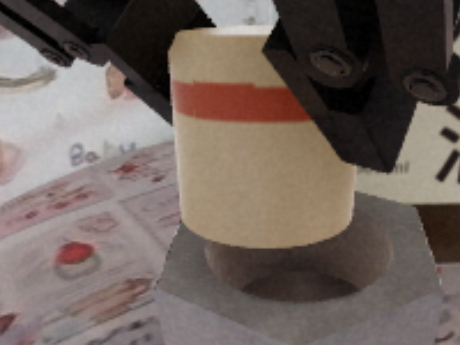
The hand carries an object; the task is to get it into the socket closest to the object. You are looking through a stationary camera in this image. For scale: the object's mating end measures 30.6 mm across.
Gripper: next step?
Tilt the object's back end 2 deg left and 7 deg closer to the camera, pivoting on its lower end. Move the object 5.6 mm right. Then guide it straight in.
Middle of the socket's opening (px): (299, 242)
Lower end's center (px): (266, 210)
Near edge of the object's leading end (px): (265, 248)
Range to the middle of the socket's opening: 9.6 cm
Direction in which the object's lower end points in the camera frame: [0.03, 0.88, 0.47]
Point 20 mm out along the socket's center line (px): (297, 138)
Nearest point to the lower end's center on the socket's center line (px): (298, 212)
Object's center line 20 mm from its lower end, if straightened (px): (260, 100)
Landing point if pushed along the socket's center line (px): (268, 240)
